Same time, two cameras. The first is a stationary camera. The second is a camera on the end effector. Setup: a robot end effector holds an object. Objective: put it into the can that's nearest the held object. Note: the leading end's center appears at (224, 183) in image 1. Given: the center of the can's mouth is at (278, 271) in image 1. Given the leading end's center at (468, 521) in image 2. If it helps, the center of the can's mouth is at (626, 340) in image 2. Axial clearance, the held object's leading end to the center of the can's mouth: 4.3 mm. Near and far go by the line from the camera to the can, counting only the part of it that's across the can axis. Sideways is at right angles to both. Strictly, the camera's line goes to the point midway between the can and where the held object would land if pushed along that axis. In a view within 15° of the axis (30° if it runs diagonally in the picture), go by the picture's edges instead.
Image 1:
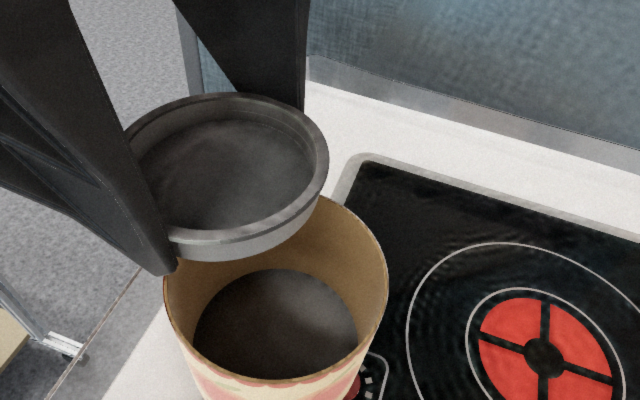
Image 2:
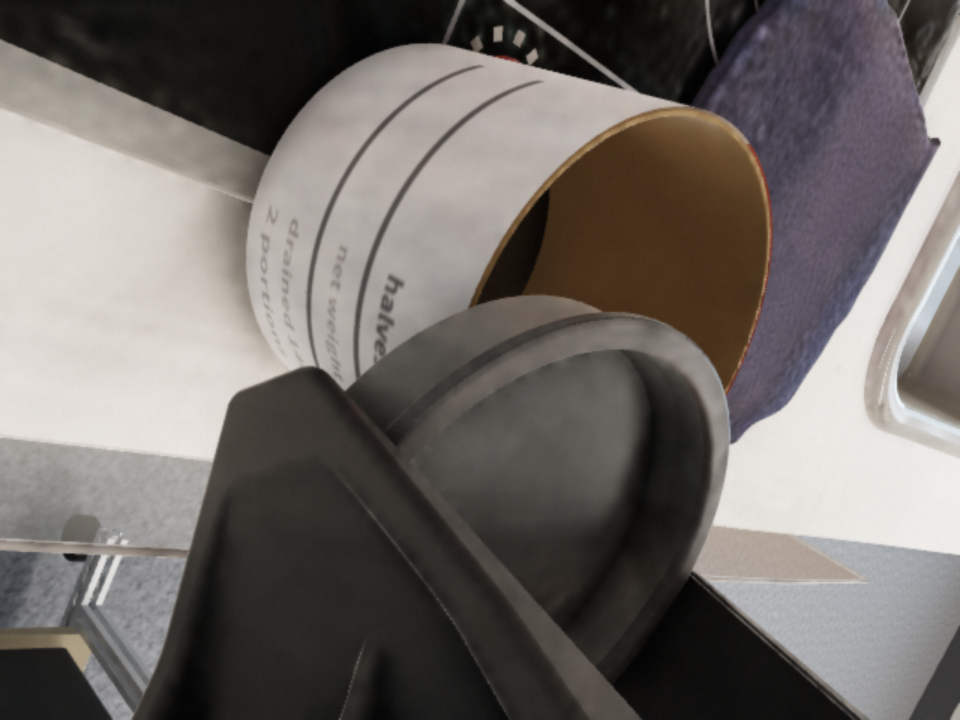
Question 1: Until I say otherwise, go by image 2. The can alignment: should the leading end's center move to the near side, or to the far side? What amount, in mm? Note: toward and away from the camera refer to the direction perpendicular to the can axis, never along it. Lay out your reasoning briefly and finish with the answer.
Image 2: leading end at (468, 521), can at (626, 340)
Image 1: leading end at (224, 183), can at (278, 271)
Let g be the gap along the axis, d the offset away from image 2's camera, and s the offset downward in image 2
s ≈ 30.8 mm
In image 2 it looks -7.1 mm out along the axis: 0.83 g + 0.56 d - 0.08 s = -7.1
In image 1 it looks 27.3 mm out along the axis: 0.51 g - 0.72 d + 0.47 s = 27.3
Solving: g = 4.4 mm, d = -14.7 mm
So: Far side, 14.7 mm
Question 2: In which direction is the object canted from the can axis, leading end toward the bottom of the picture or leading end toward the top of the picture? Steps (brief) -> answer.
Leading end at (468, 521)
10 mm back along its center line: (519, 567)
If it were straight, that would be at (523, 563)
The difference has a component of 5.5 px toward the bottom of the picture
At about 8.62 px/mm, that's 5.5 / 8.62 = 0.6 mm
Its tail end leans asin(0.6 / 10) = 3° that way, so its leading end points toward the top of the picture
So: Up
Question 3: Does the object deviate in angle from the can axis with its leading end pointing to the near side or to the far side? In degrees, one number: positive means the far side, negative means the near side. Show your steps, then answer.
Leading end at (468, 521)
10 mm back along its center line: (519, 567)
If it were straight, that would be at (523, 563)
The difference has a component of 1.2 px to the near side
At about 4.79 px/mm, that's 1.2 / 4.79 = 0.3 mm
Its tail end leans asin(0.3 / 10) = 2° that way, so its leading end points to the far side
So: 2
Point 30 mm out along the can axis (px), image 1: (280, 206)
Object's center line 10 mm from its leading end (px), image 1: (221, 160)
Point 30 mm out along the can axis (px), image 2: (816, 435)
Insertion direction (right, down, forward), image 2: [-0.65, -0.39, 0.66]
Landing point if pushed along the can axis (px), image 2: (447, 504)
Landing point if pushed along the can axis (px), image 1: (225, 192)
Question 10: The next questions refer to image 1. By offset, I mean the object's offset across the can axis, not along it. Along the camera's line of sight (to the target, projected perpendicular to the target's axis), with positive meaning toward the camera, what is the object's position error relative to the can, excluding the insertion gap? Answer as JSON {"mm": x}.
{"mm": -31.0}
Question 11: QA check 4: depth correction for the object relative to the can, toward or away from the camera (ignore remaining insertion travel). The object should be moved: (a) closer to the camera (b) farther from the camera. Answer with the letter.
a
